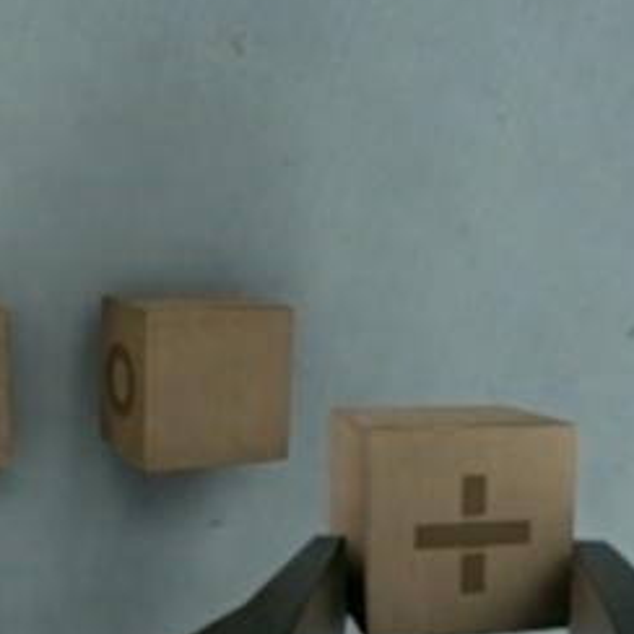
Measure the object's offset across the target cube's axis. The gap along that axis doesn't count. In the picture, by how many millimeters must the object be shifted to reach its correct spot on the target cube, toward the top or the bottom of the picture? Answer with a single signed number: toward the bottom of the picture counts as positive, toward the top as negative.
-3.0 mm

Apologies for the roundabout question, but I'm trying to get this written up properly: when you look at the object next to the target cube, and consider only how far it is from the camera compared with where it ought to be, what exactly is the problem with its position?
It's too far from the camera

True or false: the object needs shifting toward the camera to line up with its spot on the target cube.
True

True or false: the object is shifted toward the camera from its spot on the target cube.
False

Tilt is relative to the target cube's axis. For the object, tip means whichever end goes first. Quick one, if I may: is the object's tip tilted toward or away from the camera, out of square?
Away

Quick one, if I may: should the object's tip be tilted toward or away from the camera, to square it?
Toward

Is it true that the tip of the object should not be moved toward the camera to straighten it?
No
